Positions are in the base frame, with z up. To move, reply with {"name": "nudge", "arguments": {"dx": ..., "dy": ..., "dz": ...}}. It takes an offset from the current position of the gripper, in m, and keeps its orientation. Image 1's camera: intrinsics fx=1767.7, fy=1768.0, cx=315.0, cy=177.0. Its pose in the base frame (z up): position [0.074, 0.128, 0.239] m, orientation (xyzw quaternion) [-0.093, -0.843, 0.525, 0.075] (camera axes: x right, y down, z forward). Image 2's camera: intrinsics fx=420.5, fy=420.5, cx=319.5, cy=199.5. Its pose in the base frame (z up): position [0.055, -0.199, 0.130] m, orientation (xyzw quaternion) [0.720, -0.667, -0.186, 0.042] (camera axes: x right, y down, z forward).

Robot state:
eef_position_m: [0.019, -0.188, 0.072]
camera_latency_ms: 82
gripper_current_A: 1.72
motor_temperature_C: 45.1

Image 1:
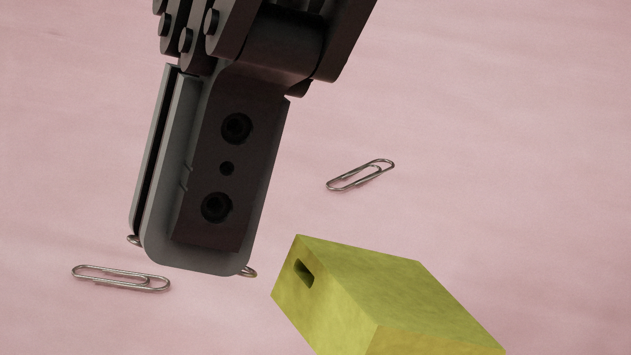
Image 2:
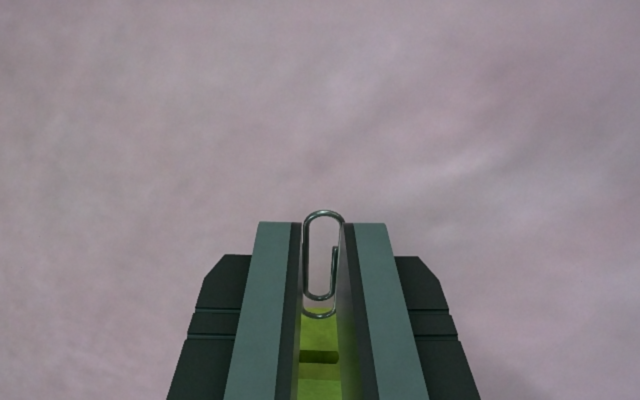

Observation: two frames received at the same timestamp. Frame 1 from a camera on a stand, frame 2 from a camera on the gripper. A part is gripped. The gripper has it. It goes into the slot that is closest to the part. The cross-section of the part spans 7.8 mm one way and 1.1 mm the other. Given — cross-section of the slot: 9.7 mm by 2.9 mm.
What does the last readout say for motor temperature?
45.1 C
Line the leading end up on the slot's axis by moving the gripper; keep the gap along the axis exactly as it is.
{"name": "nudge", "arguments": {"dx": -0.001, "dy": 0.002, "dz": 0.003}}
